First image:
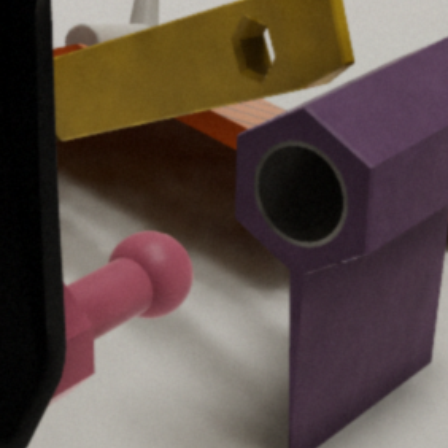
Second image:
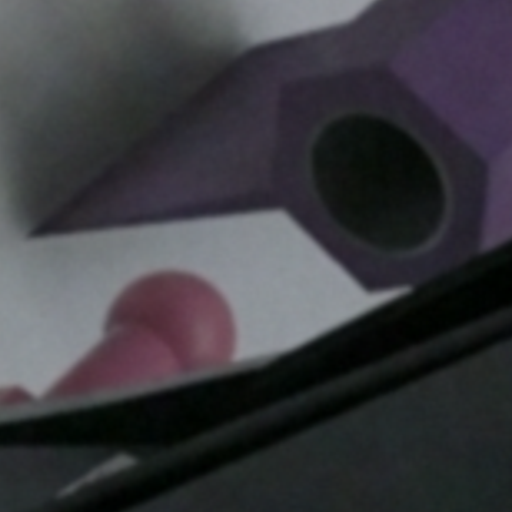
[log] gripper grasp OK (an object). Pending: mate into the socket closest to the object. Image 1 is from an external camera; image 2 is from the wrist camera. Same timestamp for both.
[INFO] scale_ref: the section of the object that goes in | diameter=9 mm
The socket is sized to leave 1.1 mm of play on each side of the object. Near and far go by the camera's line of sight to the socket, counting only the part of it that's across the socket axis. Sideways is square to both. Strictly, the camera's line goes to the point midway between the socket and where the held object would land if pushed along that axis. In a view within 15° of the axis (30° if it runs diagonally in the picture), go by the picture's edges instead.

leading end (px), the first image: x=175, y=260
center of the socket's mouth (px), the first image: x=300, y=194
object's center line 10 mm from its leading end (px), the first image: x=115, y=293
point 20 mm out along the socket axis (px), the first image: x=193, y=252
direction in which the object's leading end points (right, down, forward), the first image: [0.63, -0.38, 0.68]
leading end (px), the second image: x=204, y=302
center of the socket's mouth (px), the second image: x=377, y=183
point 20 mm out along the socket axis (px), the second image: x=234, y=322
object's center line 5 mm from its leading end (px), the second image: x=165, y=340
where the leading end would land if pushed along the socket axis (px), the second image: x=353, y=161
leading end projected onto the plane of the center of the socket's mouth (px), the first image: x=284, y=201

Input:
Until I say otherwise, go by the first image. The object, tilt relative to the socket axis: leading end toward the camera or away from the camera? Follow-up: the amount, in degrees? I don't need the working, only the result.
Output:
0 degrees

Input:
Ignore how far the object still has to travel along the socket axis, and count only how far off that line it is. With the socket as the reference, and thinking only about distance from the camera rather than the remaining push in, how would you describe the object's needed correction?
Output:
Closer to the camera
